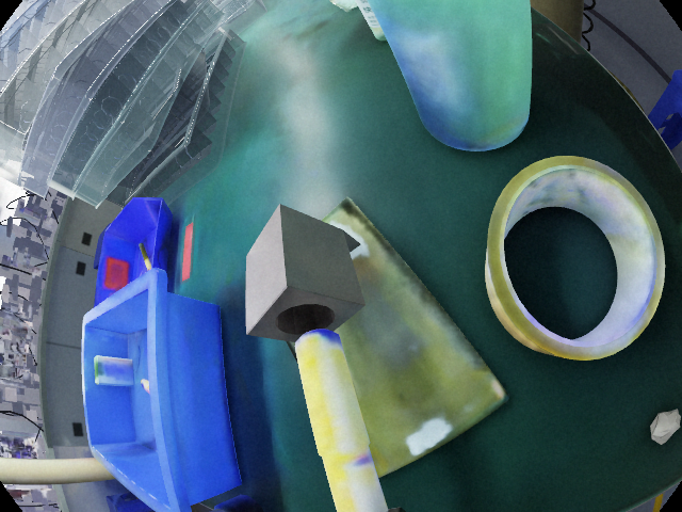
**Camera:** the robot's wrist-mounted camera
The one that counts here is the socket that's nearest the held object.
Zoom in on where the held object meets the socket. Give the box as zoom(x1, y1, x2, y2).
zoom(200, 232, 480, 512)
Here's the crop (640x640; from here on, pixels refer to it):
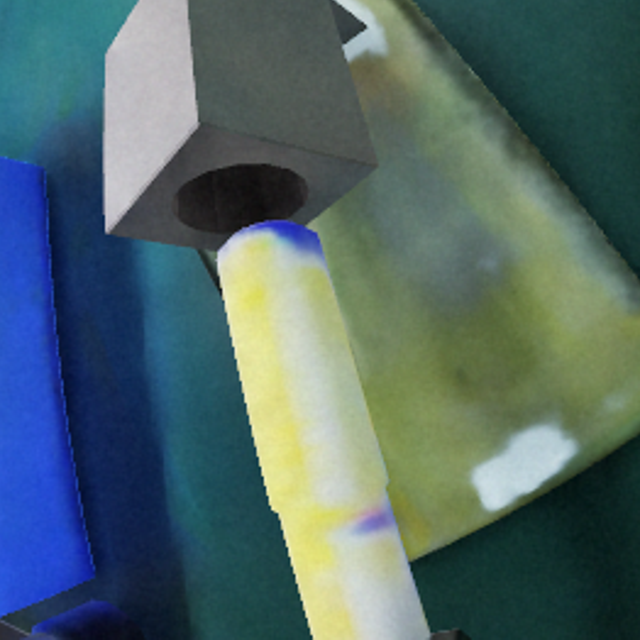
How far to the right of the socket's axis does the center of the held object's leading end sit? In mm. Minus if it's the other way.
4
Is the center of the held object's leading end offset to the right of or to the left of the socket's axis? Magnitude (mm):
4 mm right
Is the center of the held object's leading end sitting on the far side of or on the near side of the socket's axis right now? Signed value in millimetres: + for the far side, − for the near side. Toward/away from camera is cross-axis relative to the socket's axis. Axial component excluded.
10
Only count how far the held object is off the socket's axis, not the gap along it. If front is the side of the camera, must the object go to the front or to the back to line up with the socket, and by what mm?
To the front, 10 mm.
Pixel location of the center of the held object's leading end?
(265, 237)
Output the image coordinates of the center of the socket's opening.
(240, 201)
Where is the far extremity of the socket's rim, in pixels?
(246, 232)
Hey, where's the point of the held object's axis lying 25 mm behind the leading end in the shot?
(293, 353)
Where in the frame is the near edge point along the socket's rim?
(233, 164)
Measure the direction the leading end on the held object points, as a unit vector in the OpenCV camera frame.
[-0.25, -0.74, 0.63]
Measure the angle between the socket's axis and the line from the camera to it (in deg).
61
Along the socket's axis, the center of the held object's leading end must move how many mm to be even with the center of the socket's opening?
3 mm
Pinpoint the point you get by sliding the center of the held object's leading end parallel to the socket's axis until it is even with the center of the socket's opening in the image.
(263, 222)
